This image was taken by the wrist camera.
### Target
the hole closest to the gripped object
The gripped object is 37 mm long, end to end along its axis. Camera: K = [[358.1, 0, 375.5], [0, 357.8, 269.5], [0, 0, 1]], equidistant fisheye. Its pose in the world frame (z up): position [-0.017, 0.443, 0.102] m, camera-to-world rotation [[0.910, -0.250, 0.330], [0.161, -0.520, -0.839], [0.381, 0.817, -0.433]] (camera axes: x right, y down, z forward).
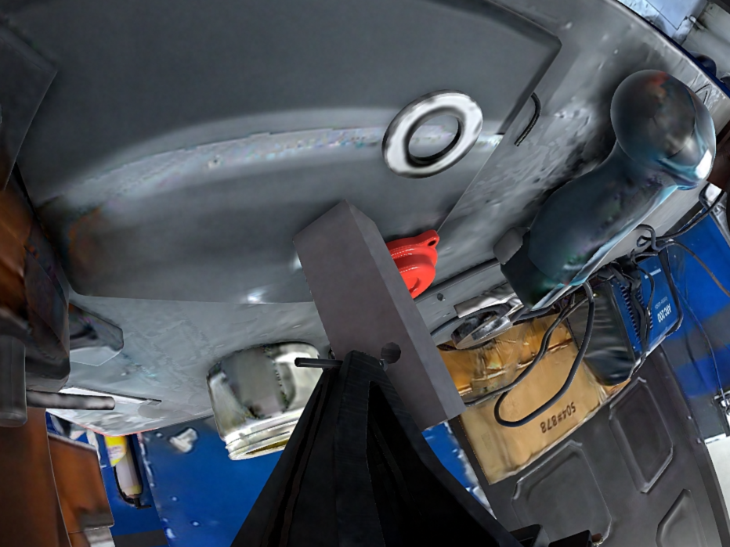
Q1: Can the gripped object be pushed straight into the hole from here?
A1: No. Swing the gripped object's back end 12° toward the camera, pivoting on its leading end. Shift the gripped object 4 mm up in the image and 1 mm toward the camera. Then guide it straight in.
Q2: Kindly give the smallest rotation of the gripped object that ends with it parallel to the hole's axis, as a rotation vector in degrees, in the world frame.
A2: [4, 3, -11]
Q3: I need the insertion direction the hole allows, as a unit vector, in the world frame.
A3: [0.62, -0.78, 0.00]
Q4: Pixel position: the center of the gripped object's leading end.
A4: [383, 365]
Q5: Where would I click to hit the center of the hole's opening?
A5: [390, 353]
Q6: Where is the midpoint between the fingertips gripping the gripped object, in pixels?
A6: [351, 365]
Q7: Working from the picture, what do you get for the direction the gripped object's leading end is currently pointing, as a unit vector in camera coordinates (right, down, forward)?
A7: [0.62, 0.22, 0.75]
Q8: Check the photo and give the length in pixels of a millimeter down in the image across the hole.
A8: 2.9
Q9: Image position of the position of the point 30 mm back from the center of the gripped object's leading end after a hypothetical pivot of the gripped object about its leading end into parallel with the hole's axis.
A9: [334, 363]
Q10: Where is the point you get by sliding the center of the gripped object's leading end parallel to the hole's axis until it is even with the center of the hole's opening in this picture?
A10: [386, 365]
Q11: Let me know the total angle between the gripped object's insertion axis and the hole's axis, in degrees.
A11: 12°
